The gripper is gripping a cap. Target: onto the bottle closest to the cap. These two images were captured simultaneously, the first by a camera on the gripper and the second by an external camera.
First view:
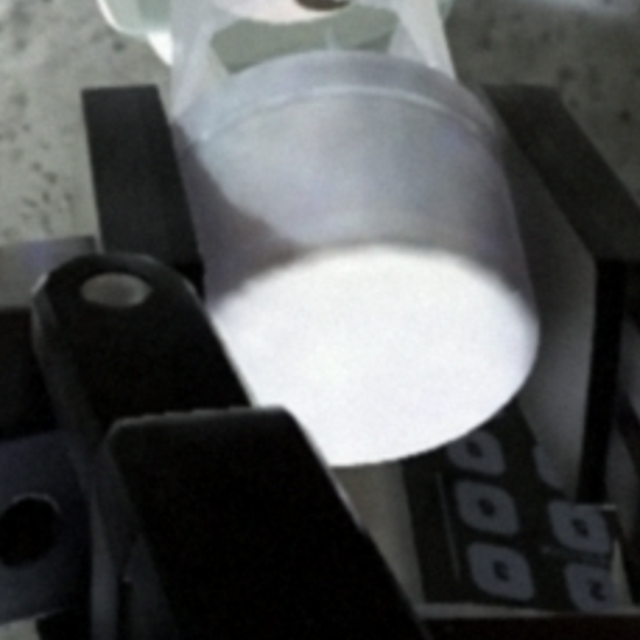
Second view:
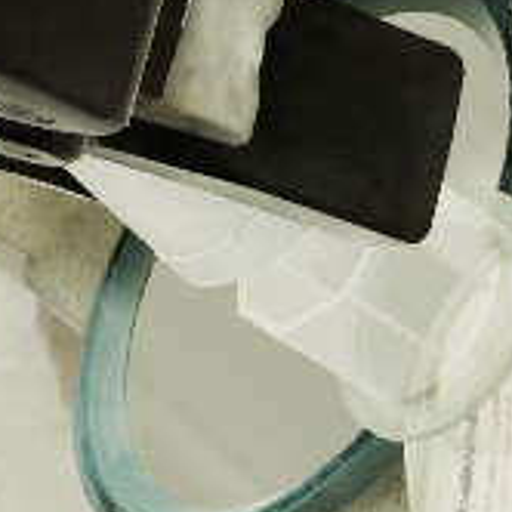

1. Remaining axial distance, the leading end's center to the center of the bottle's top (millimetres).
6 mm
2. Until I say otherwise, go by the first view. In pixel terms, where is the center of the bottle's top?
(312,97)
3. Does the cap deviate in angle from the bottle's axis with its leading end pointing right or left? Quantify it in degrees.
left, 1 degree
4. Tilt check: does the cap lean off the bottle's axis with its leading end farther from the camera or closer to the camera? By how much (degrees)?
closer, 12 degrees
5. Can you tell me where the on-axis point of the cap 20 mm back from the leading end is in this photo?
(354,350)
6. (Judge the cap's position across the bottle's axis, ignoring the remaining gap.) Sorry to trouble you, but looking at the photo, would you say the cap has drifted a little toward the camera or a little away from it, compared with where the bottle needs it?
away
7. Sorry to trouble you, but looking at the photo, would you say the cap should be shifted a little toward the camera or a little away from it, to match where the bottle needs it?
toward
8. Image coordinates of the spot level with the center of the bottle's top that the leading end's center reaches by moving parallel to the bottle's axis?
(317,126)
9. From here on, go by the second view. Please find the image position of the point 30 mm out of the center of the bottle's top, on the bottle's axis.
(108,94)
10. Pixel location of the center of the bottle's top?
(313,229)
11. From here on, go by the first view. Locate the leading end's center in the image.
(323,166)
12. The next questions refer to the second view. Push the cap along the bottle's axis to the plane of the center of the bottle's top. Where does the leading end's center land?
(321,203)
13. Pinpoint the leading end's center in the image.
(282,177)
